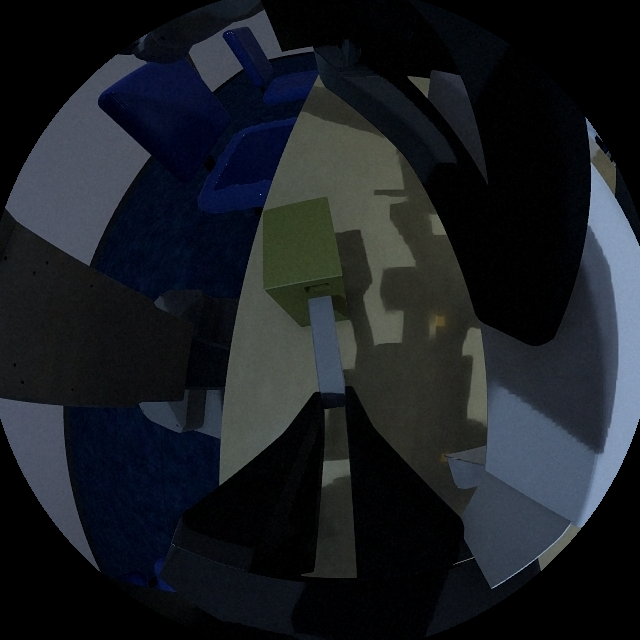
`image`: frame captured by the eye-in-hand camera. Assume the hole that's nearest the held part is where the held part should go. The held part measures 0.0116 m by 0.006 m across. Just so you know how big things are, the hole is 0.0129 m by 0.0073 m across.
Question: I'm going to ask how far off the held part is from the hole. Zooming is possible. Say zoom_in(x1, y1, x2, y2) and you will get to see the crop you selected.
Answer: zoom_in(240, 240, 380, 380)
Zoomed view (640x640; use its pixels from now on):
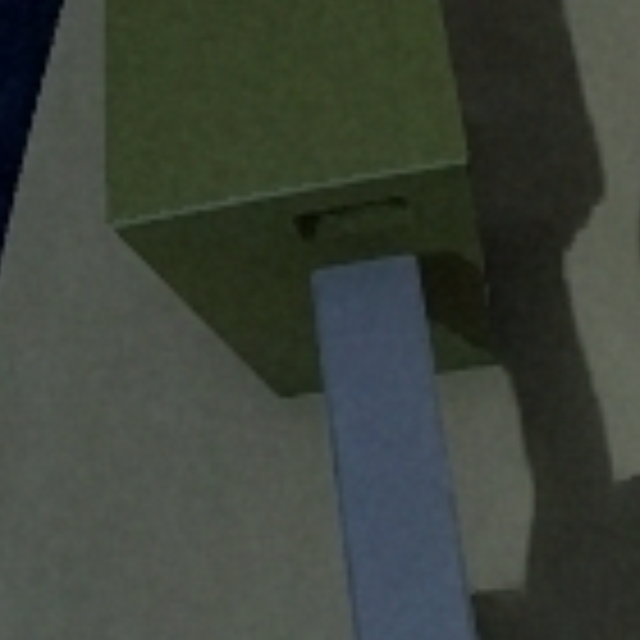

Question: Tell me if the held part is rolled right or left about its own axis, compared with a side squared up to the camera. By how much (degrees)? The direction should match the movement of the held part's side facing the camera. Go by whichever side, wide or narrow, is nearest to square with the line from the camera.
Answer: Left, 3.1°

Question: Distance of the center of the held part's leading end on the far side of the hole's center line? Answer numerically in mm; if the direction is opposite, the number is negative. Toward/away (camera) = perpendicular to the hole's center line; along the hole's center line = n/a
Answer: +3

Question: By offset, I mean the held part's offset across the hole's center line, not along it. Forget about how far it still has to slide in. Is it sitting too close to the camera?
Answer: No

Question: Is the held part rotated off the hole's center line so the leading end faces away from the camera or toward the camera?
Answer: Away

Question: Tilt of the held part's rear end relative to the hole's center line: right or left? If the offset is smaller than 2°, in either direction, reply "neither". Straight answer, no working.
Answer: neither

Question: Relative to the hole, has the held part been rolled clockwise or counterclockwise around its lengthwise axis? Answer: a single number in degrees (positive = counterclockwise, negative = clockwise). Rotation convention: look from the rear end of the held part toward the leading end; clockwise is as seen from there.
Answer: -2.7

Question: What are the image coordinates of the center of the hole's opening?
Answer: (353, 219)

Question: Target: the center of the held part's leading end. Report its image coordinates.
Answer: (365, 274)

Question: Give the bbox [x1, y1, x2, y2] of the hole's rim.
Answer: [289, 195, 415, 241]

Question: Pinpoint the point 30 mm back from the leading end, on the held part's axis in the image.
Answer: (403, 539)

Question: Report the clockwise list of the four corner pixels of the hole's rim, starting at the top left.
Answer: (289, 216), (408, 195), (415, 222), (303, 241)

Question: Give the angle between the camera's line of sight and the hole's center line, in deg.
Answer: 65.8°

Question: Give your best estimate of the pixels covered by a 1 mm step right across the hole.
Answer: 9.1

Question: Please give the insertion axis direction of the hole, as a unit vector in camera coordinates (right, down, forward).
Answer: [-0.12, -0.95, 0.28]

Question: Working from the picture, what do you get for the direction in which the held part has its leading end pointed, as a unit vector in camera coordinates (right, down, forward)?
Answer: [-0.12, -0.91, 0.39]

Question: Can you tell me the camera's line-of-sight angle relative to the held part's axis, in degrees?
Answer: 62.2°

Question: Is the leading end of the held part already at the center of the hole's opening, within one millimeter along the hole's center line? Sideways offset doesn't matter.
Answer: No

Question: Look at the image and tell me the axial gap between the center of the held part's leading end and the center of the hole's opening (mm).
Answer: 6 mm

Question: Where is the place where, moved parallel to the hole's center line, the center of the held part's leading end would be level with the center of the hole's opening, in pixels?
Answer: (359, 228)

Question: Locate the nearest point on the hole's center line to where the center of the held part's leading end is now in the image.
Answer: (359, 265)
